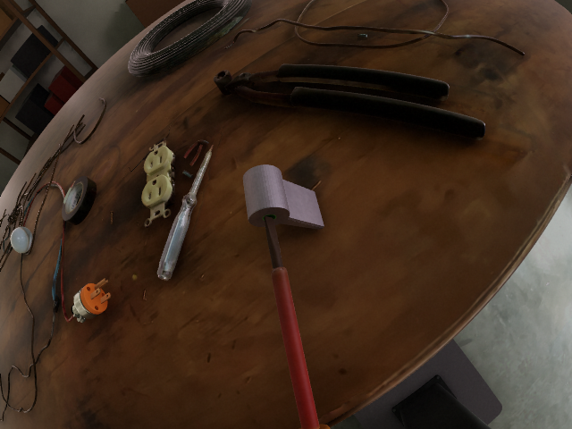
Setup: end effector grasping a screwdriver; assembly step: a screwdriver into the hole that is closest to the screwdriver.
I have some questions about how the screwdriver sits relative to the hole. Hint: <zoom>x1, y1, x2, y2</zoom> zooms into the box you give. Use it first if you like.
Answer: <zoom>220, 190, 320, 290</zoom>
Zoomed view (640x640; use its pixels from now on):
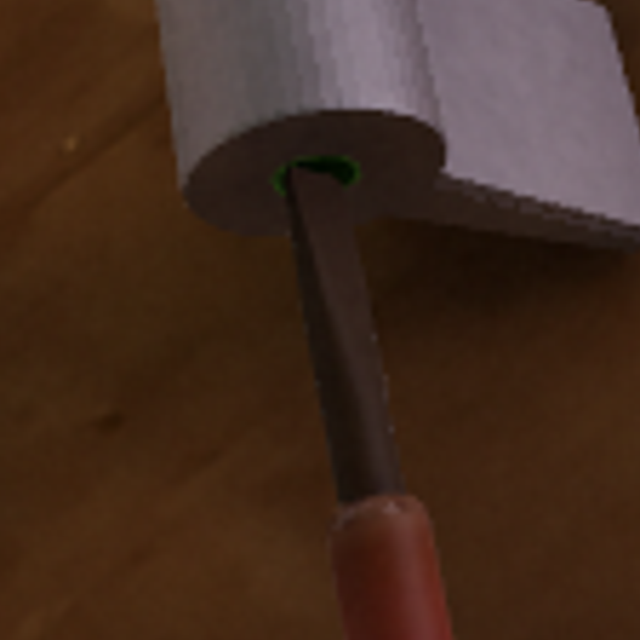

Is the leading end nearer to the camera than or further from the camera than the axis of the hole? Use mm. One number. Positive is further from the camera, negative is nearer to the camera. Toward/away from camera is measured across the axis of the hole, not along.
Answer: -3

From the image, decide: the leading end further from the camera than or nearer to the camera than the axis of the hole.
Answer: nearer

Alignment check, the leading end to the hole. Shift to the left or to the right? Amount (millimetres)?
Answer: 0 mm

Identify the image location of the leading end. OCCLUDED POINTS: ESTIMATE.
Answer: (311, 174)

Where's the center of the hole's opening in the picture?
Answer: (316, 176)

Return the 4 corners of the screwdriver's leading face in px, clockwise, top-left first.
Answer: (281, 171), (289, 165), (341, 177), (333, 183)

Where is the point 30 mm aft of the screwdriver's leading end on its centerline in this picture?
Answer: (371, 497)

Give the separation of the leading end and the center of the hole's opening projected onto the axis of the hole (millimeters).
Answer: 1 mm

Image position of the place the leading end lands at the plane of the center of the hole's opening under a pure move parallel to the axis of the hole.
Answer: (309, 162)

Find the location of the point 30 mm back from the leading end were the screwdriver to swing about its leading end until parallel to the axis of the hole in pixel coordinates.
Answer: (370, 497)
